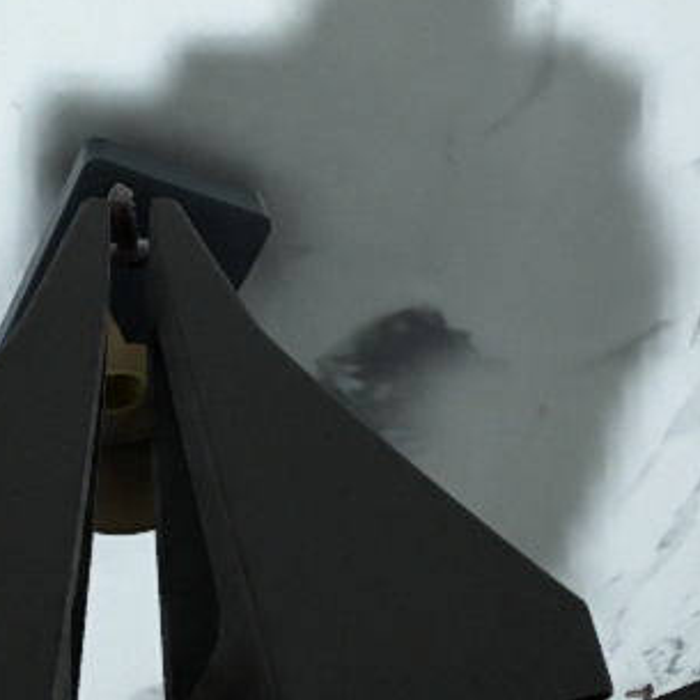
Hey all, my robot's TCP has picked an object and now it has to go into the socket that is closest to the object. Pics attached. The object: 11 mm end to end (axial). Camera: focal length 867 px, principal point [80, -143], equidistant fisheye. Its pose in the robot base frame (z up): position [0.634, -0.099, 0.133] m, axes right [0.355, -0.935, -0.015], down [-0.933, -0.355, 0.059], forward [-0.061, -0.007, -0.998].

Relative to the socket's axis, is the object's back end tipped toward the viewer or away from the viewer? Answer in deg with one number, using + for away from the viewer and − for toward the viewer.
5.5

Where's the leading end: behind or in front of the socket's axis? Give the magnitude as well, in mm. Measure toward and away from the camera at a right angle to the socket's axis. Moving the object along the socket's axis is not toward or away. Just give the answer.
4.1 mm behind

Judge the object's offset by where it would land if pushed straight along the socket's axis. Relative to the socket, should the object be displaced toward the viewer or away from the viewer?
Toward the viewer
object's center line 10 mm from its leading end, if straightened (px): [121, 196]
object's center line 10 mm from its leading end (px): [120, 194]

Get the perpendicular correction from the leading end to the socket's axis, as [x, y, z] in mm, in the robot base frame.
[-2.0, 3.7, 4.3]
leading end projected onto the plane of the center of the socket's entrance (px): [144, 368]
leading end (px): [130, 264]

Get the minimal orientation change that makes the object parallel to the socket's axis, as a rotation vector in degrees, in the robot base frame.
[3, -5, -1]
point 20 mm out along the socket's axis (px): [94, 267]

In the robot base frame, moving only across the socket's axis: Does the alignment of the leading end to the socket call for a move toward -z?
no
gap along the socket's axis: 17.3 mm

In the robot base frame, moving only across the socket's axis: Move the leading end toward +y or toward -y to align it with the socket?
+y
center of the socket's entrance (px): [113, 390]
